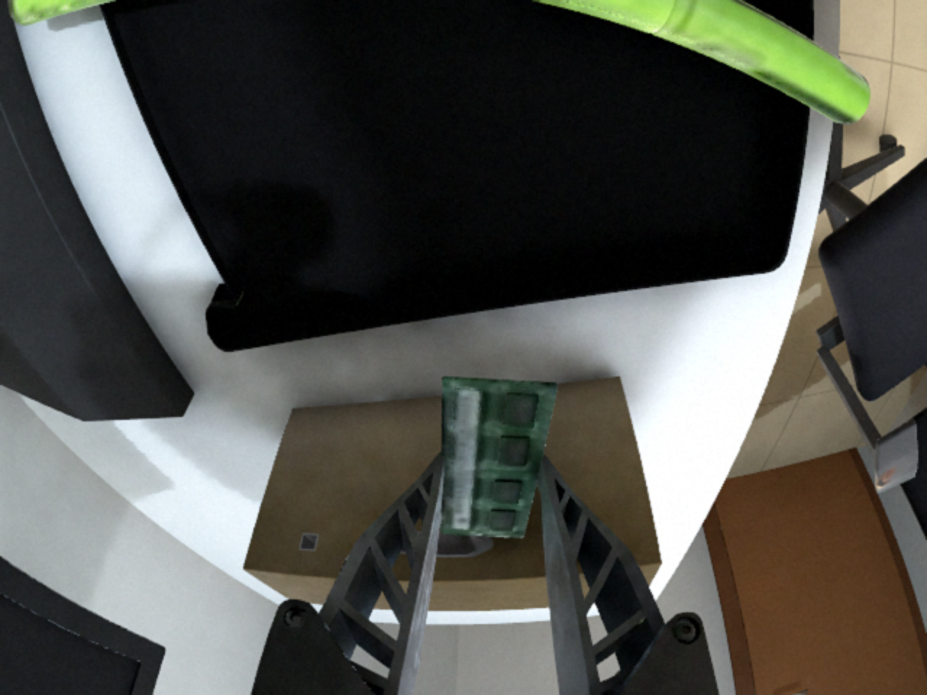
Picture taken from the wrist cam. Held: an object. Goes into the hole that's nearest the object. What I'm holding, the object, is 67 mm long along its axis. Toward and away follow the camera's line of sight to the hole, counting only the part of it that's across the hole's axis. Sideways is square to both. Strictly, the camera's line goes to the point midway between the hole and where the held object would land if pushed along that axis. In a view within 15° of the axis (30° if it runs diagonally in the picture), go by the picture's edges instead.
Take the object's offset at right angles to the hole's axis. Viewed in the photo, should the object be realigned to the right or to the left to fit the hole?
Left

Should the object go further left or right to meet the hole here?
left

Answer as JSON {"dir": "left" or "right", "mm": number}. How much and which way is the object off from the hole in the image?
{"dir": "right", "mm": 15.4}

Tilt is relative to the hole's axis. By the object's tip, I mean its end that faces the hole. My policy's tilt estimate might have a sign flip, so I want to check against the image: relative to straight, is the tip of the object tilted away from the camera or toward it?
The tip is tilted toward the camera.

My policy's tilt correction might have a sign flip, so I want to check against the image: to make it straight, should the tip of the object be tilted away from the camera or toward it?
The tip should be tilted away from the camera.

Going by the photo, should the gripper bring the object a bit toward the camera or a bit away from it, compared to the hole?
A bit away from the camera, 11.7 mm.

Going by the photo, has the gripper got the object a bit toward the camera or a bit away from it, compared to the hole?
A bit toward the camera, 11.7 mm.

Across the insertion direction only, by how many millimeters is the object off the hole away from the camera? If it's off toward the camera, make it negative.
-11.7 mm

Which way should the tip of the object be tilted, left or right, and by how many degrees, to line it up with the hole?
Right, 16 degrees

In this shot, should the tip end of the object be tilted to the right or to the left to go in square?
It should be tilted to the right.
